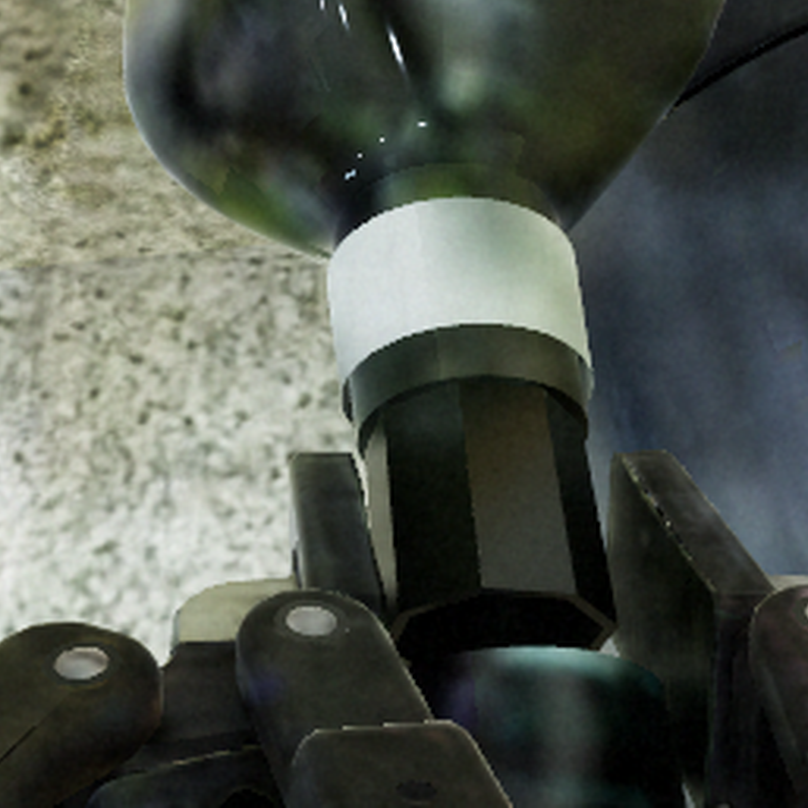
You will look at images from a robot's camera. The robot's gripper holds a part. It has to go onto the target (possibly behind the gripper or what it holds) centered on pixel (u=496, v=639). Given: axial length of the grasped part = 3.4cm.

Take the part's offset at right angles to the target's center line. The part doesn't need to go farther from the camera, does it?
Yes, it does.
